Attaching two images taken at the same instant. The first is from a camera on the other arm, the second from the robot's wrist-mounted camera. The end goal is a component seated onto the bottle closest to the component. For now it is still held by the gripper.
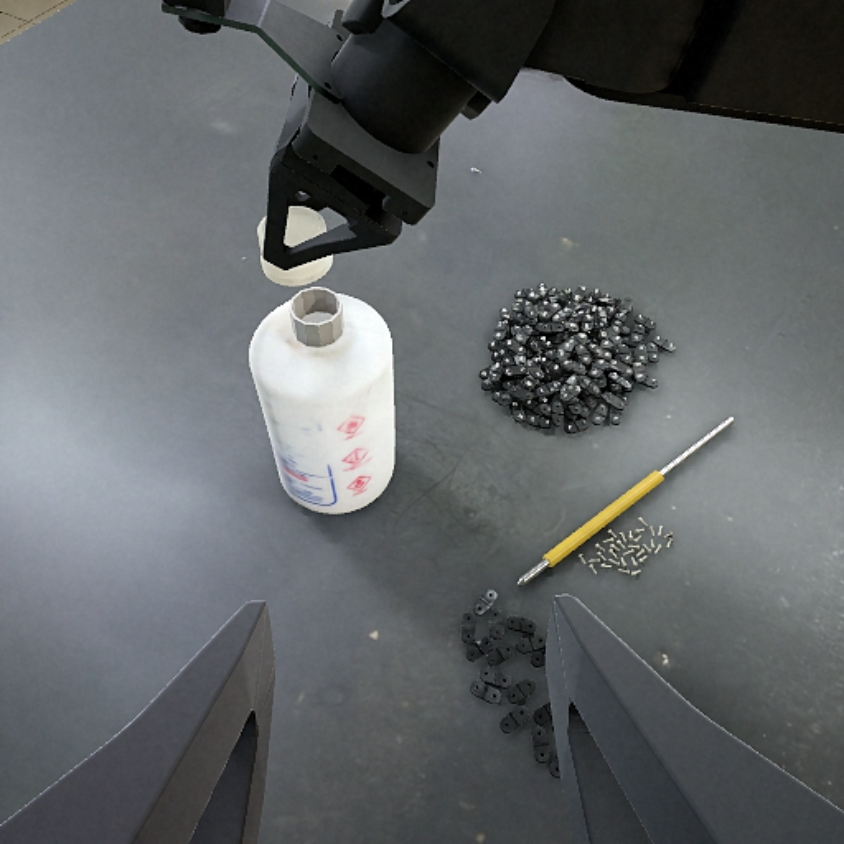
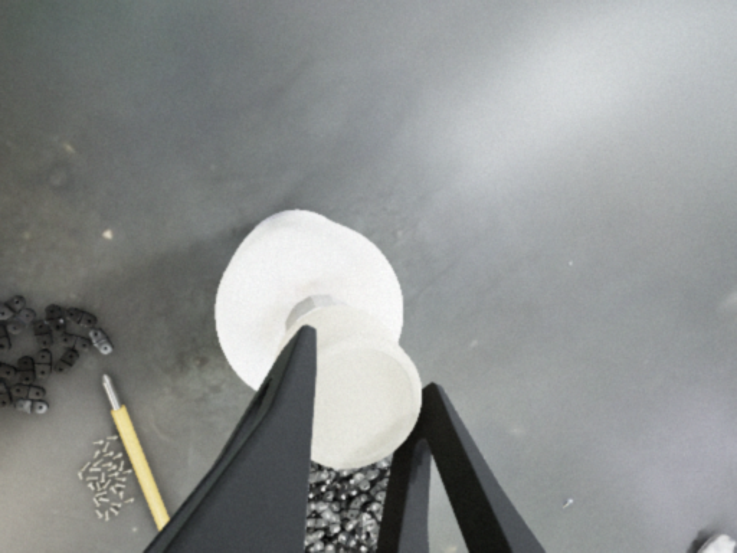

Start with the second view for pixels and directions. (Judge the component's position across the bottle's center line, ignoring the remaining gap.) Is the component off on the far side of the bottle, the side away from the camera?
No
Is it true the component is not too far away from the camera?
Yes
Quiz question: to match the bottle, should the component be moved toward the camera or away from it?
Away from it
